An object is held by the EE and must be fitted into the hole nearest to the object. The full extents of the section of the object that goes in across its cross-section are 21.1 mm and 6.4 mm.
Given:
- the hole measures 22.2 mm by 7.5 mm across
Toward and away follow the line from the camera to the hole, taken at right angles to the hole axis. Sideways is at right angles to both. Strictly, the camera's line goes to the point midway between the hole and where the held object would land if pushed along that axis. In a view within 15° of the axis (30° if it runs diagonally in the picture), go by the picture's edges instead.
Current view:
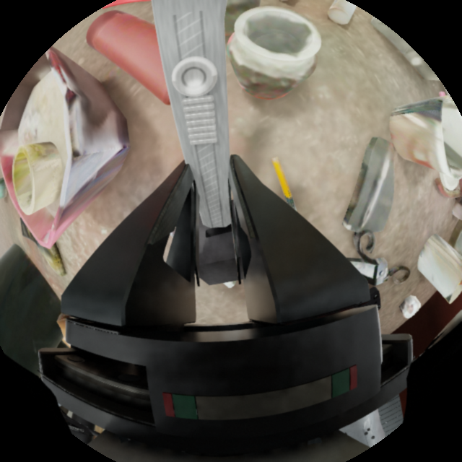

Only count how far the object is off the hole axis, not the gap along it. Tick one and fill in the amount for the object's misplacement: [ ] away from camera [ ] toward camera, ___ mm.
Away from camera, 2.8 mm

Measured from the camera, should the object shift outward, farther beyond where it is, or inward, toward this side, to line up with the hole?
Inward

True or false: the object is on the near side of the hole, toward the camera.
False

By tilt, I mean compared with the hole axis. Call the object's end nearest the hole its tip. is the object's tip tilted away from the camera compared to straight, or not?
yes

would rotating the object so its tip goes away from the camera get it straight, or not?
no

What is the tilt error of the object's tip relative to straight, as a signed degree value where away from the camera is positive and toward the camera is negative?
+13°

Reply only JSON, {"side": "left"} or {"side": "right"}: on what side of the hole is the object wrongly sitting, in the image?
{"side": "right"}

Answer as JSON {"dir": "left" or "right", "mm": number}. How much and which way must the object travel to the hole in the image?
{"dir": "left", "mm": 1.4}

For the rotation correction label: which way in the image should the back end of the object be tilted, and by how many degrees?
Left, 11°
